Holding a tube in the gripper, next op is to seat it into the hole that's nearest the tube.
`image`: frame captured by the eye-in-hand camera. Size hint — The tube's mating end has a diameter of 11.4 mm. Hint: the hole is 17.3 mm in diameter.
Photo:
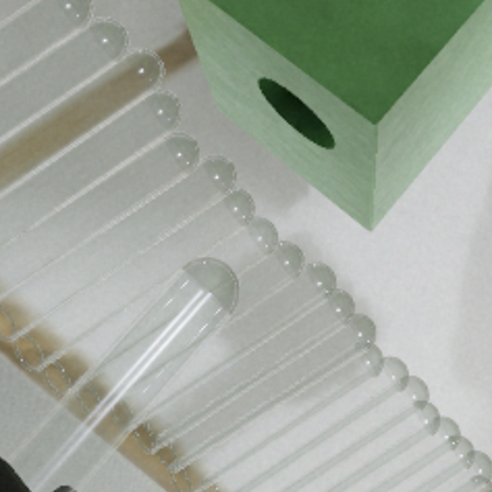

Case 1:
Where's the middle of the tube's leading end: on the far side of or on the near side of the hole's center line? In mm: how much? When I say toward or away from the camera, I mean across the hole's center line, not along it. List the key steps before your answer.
Leading end at x=229, y=265, hole at x=296, y=113
Gap along the axis ≈ 25.4 mm
Pushed straight in, it lands at x=327, y=153
Its miss has a component of 8.3 px to the far side
Scale that way ≈ 1.45 px/mm
Offset = 8.3 / 1.45 = 5.7 mm
So: far side, 5.7 mm
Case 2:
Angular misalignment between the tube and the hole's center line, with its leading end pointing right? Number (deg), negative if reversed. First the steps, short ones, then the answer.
Leading end at x=229, y=265
30 mm back along its center line: x=99, y=412
If it were straight, that would be at x=99, y=413
The difference has a component of 0.9 px left
At about 6.47 px/mm, that's 0.9 / 6.47 = 0.1 mm
Its back end leans asin(0.1 / 30) = 0° that way
So: 0
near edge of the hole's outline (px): x=304, y=102
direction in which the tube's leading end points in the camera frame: [0.66, -0.69, 0.31]
